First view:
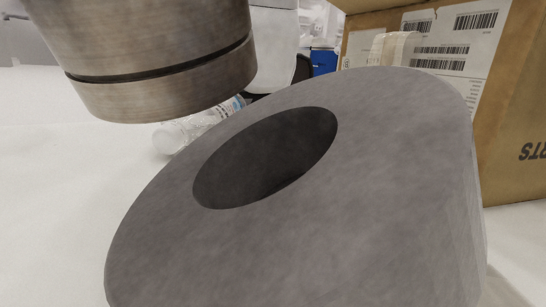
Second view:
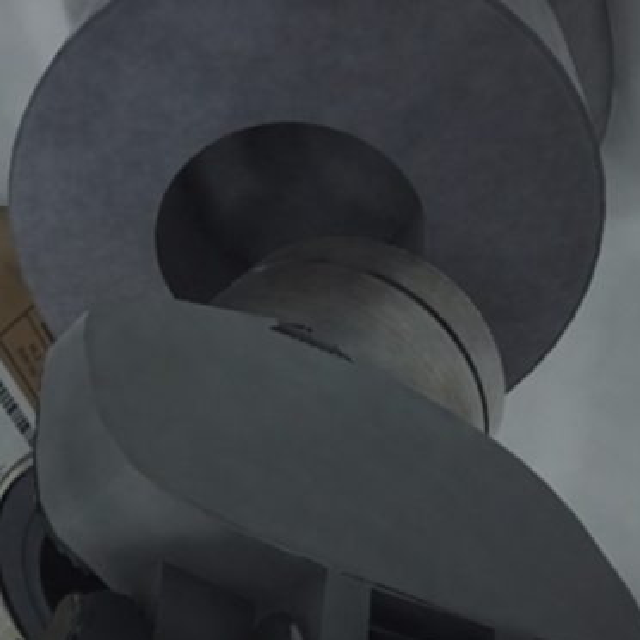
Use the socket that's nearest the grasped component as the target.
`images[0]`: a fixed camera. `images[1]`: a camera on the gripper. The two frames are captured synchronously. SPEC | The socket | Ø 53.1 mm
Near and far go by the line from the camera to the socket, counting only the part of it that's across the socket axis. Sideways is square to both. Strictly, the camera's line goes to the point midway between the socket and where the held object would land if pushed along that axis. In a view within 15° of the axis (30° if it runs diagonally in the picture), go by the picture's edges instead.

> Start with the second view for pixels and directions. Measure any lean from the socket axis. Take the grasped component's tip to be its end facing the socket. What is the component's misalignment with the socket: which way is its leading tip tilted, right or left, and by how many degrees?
Right, 20.2 degrees

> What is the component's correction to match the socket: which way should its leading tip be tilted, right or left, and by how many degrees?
Left, 20.2 degrees

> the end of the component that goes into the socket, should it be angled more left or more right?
left

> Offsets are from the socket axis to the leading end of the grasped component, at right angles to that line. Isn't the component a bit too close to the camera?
No

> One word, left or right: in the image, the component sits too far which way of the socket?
right

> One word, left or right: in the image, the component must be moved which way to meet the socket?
left

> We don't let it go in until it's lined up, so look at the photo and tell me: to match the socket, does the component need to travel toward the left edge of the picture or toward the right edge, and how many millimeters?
Toward the left edge, 14.2 mm

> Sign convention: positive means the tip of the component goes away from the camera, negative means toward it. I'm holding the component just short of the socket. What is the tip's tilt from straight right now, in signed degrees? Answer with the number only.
8.6

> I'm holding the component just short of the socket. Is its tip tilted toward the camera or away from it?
Away from the camera.
